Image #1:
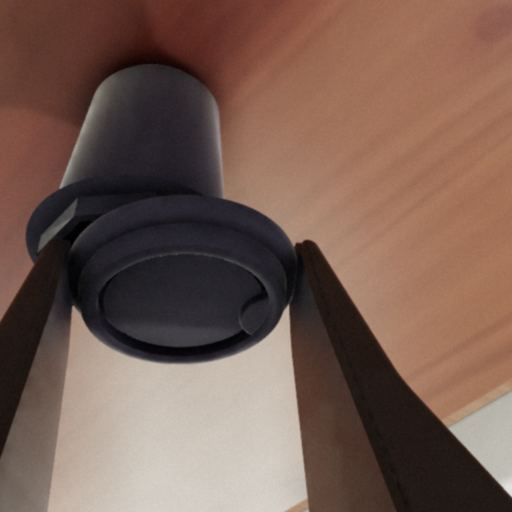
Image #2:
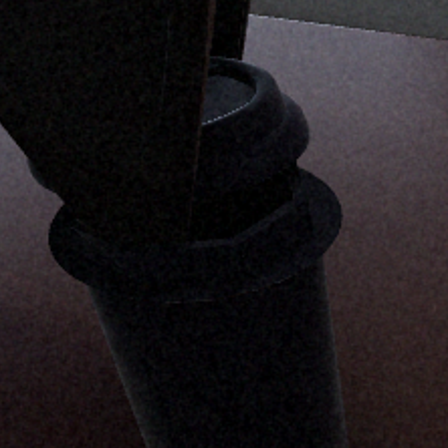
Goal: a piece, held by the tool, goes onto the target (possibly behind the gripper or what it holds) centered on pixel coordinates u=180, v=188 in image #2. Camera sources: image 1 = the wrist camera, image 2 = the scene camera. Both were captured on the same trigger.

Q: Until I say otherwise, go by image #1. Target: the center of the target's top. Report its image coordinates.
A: (133, 271)
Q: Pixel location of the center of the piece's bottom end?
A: (183, 271)
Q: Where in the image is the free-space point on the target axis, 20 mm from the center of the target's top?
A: (118, 383)
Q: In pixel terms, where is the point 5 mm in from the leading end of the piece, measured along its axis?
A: (183, 298)
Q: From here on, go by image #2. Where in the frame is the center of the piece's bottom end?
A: (164, 146)
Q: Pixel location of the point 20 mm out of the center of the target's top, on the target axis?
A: (143, 42)
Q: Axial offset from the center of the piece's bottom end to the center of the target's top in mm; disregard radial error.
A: 2 mm
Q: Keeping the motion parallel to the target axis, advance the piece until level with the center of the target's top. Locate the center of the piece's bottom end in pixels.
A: (167, 158)
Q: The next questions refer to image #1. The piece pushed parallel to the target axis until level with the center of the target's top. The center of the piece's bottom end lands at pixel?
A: (184, 263)
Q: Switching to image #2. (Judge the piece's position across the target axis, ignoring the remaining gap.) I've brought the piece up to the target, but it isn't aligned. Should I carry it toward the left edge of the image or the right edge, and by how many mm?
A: The right edge, 1 mm
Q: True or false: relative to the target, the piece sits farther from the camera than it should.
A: True
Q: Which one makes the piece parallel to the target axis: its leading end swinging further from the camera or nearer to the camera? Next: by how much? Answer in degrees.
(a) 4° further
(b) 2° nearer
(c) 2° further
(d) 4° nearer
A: a
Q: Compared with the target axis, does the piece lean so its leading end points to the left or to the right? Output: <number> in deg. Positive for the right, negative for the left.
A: -1
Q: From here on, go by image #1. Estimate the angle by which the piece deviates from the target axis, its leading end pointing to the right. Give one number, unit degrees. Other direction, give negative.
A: -4
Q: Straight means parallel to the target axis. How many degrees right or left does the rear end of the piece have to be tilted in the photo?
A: 4° left.
